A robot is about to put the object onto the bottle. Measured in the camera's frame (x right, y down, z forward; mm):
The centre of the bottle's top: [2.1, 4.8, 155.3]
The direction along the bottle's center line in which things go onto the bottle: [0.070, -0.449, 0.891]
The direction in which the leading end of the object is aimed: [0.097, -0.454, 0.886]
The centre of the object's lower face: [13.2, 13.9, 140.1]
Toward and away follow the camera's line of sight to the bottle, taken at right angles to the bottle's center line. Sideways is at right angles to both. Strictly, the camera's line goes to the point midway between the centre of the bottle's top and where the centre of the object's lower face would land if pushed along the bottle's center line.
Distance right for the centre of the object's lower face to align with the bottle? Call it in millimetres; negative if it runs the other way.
-12.3

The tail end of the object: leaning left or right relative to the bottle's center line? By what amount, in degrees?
2 deg left

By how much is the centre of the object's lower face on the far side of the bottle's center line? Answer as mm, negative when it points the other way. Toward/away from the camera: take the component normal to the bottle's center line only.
+1.1
